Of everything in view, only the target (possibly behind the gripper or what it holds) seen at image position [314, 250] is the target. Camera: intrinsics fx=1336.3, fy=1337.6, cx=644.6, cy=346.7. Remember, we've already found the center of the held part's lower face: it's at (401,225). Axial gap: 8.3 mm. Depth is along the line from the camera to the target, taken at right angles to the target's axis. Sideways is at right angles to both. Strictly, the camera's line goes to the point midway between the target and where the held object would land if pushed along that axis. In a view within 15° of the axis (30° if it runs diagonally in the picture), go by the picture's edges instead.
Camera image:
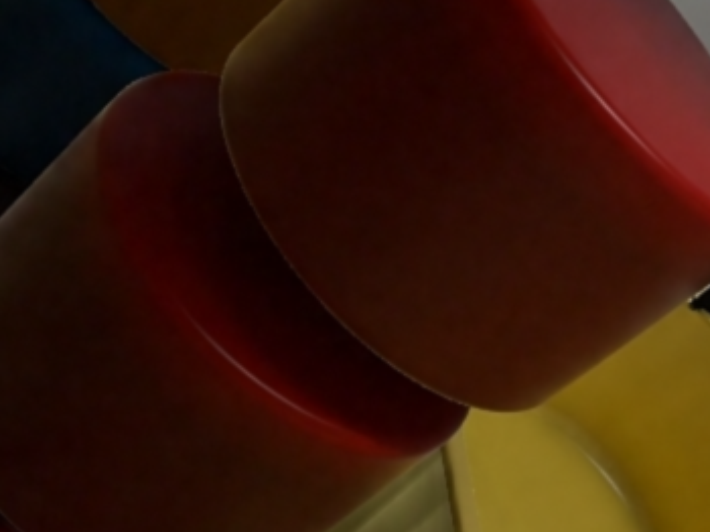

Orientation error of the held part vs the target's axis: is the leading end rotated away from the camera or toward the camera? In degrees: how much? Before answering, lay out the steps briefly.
Leading end at (401,225)
30 mm back along its center line: (589,67)
If it were straight, that would be at (585,67)
The difference has a component of 2.1 px away from the camera
At about 2.72 px/mm, that's 2.1 / 2.72 = 0.8 mm
Its tail end leans asin(0.8 / 30) = 2° that way, so its leading end points toward the camera
Answer: Toward, 2°
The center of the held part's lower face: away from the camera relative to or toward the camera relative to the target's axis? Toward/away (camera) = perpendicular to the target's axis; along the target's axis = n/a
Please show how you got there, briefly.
Leading end at (401,225), target at (314,250)
Gap along the axis ≈ 8.3 mm
Pushed straight on, it lands at (354,265)
Its miss has a component of 19.5 px away from the camera
Scale that way ≈ 4.3 px/mm
Offset = 19.5 / 4.3 = 4.5 mm
Answer: Away
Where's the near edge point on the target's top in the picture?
(205,341)
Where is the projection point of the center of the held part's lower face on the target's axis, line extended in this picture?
(362,209)
